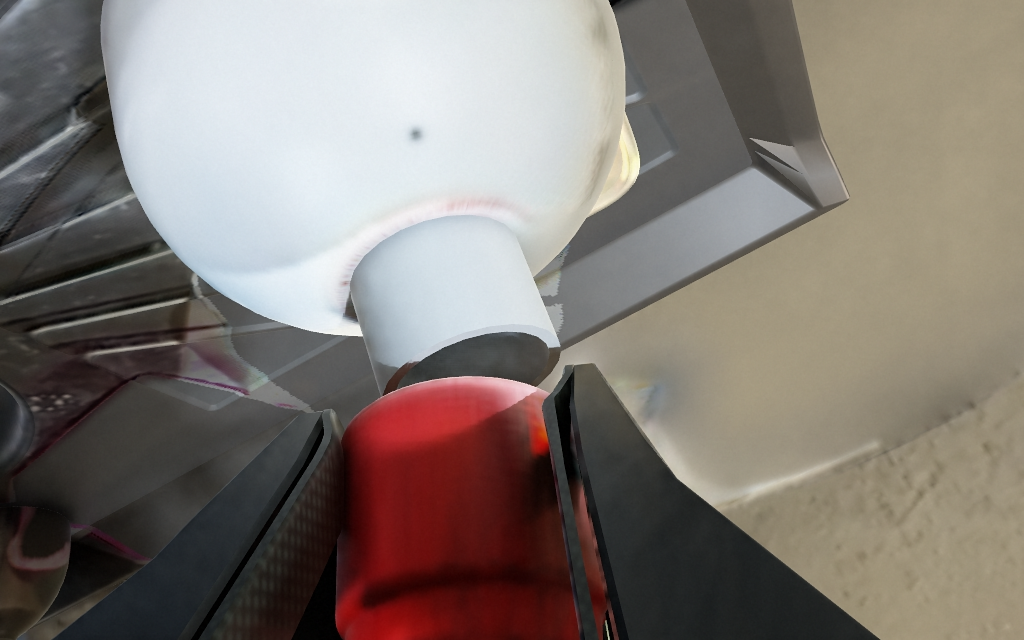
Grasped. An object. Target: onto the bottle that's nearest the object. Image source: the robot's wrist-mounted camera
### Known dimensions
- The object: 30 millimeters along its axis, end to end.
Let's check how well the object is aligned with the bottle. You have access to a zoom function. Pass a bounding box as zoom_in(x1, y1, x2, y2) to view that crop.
zoom_in(200, 170, 670, 640)
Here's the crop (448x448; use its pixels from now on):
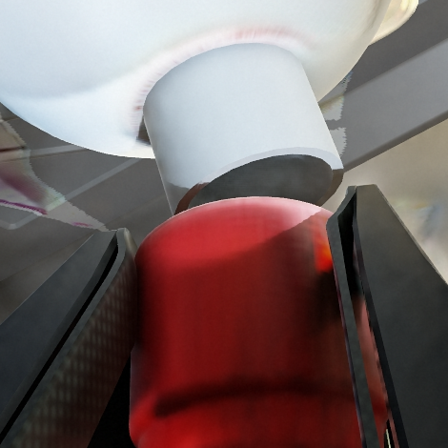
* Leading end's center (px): (250, 254)
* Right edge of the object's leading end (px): (364, 238)
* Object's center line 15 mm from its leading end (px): (257, 369)
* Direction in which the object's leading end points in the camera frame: [-0.08, -0.80, 0.59]
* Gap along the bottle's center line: 7 mm
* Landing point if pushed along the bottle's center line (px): (233, 204)

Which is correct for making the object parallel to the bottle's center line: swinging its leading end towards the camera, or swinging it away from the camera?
Towards

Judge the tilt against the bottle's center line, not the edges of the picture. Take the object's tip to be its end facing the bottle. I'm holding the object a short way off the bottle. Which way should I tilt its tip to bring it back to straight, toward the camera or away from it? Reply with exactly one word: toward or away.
toward

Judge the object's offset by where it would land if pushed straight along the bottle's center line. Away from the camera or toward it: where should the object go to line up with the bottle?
Away from it

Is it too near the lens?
Yes

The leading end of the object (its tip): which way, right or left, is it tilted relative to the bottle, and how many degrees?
Right, 13.1°

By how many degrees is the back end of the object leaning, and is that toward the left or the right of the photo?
13.1°, toward the left.
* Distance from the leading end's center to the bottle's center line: 4 mm
